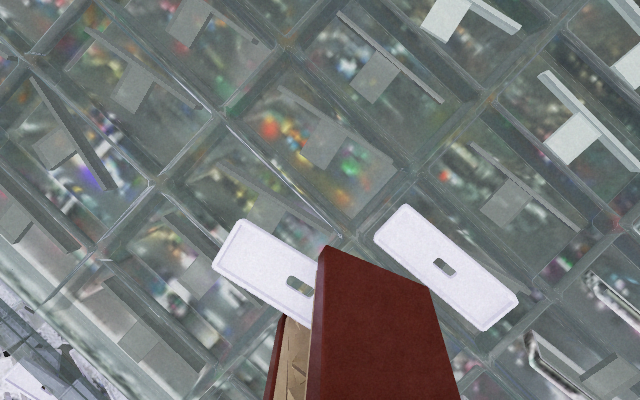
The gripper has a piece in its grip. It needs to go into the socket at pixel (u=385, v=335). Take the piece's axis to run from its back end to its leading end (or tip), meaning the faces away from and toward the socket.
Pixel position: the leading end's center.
x=300, y=285
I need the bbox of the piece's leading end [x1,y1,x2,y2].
[213, 216, 390, 355]
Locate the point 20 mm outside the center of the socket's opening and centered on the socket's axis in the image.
x=396, y=370
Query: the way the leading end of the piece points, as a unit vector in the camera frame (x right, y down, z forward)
[0.06, -0.02, 1.00]
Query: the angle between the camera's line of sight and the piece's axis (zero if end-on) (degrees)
14
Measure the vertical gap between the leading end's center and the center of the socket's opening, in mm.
14.2
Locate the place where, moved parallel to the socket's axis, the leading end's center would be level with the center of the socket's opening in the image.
x=305, y=271
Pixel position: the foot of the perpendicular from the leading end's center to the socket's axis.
x=393, y=358
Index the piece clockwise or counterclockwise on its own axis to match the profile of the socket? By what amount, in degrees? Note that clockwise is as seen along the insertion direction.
12 degrees clockwise
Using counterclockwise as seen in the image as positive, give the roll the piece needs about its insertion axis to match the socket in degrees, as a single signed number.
-12
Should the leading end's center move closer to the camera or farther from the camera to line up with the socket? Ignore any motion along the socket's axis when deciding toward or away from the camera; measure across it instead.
Farther
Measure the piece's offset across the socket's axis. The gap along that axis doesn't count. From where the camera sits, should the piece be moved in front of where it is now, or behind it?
behind
